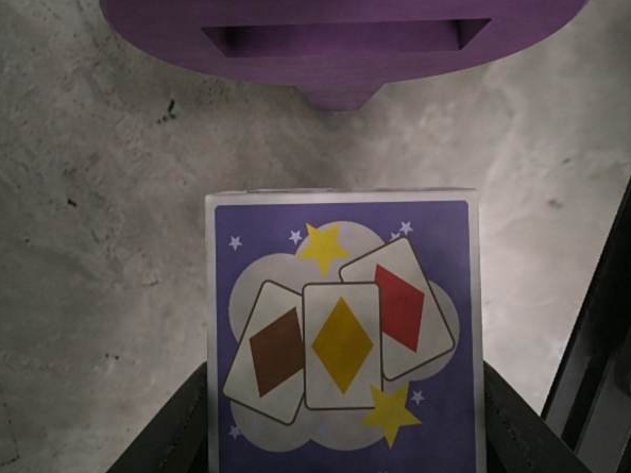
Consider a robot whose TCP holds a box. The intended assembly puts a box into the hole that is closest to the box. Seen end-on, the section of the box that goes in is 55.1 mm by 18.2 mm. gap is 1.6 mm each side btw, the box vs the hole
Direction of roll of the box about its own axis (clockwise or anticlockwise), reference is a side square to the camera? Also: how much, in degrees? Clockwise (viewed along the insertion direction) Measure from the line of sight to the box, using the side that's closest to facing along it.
1 deg clockwise

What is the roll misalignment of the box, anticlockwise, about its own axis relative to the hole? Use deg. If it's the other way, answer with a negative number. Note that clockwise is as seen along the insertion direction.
0

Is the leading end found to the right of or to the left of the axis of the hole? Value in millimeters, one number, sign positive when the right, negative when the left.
-2.0

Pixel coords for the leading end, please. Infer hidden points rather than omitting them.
[340, 188]

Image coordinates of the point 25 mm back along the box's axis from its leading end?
[343, 302]

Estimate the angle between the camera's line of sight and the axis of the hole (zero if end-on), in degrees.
72

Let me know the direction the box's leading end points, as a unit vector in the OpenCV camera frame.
[-0.02, -1.00, 0.02]

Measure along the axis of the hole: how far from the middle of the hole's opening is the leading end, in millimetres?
33.0 mm

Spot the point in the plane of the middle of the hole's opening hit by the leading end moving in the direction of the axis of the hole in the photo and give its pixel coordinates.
[335, 40]

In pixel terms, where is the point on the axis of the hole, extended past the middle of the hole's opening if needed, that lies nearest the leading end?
[349, 188]

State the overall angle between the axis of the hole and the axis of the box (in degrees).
1
